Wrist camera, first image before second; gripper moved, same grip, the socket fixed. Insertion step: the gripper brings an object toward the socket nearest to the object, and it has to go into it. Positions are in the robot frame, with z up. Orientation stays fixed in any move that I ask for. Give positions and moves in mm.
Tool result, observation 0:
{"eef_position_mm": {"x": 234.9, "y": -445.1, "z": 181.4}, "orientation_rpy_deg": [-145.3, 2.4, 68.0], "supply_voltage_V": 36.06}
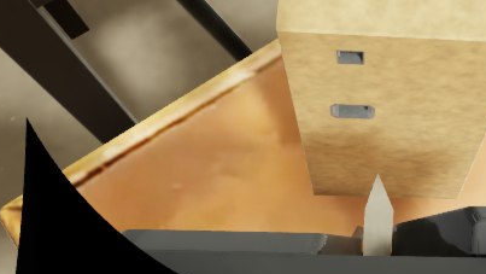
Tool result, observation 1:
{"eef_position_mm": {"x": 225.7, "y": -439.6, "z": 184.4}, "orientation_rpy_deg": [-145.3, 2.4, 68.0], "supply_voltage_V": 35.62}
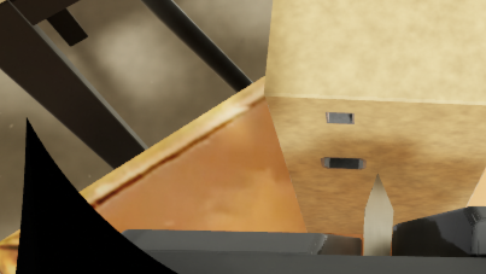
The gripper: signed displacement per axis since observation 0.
{"x": -9.2, "y": 5.5, "z": 3.0}

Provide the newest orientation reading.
[-145.3, 2.4, 68.0]

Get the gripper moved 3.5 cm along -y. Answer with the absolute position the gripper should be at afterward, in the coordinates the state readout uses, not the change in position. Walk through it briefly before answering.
Now at {"x": 225.7, "y": -439.6, "z": 184.4}
Move by {"x": 0.0, "y": -35.0, "z": 0.0}
x: 225.7 + 0.0 = 225.7
y: -439.6 - 35.0 = -474.6
z: 184.4 + 0.0 = 184.4
=> {"x": 225.7, "y": -474.6, "z": 184.4}
